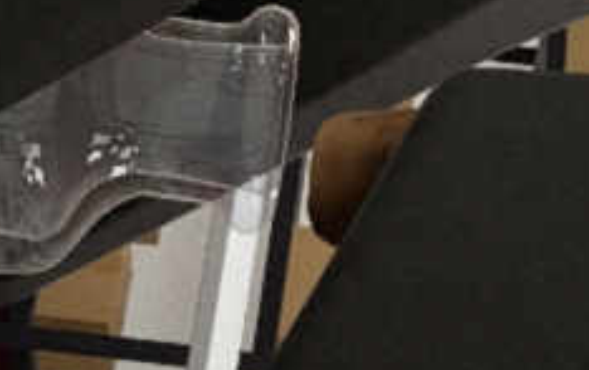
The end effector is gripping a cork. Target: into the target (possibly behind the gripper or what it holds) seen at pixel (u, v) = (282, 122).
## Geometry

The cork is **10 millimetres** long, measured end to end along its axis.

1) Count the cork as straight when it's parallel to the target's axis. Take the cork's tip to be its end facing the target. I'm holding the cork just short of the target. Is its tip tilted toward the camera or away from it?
Away from the camera.
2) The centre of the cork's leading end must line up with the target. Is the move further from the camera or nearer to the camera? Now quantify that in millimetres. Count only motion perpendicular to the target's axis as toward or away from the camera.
Can't tell exactly from this view: probably between 5.0 mm further and 18.0 mm further. I'd look again from closer, or from another side.
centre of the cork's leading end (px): (315, 175)
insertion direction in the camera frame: [-0.99, -0.12, -0.01]
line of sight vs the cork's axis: 75°
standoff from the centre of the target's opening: 2.0 mm
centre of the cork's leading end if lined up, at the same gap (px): (325, 127)
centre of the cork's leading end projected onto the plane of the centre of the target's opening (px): (268, 170)
